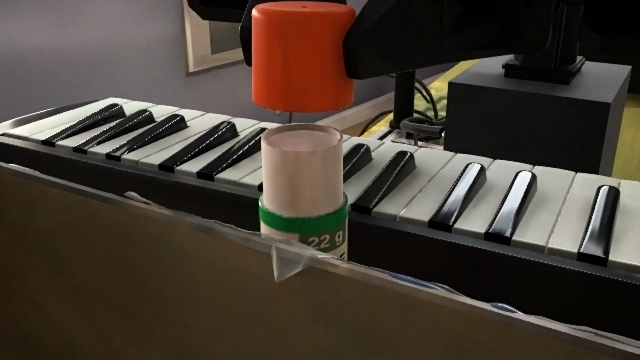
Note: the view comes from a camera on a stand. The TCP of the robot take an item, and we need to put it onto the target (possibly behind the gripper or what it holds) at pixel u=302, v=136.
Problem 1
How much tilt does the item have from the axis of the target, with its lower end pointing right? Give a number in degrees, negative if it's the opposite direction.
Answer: -2

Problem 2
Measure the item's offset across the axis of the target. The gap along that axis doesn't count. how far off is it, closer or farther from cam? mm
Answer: closer, 10.5 mm

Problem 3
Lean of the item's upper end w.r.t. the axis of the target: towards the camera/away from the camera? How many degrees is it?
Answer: away, 3°

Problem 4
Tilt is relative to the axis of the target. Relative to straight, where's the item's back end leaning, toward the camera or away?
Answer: It's leaning away from the camera.
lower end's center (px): (303, 99)
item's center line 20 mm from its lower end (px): (304, 20)
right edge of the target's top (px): (343, 135)
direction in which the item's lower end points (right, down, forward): [-0.02, 0.94, 0.35]
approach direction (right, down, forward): [0.01, 0.91, 0.40]
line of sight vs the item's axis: 76°
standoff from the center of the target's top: 13.7 mm
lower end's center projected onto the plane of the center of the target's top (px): (304, 149)
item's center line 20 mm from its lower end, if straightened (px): (301, 20)
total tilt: 3°
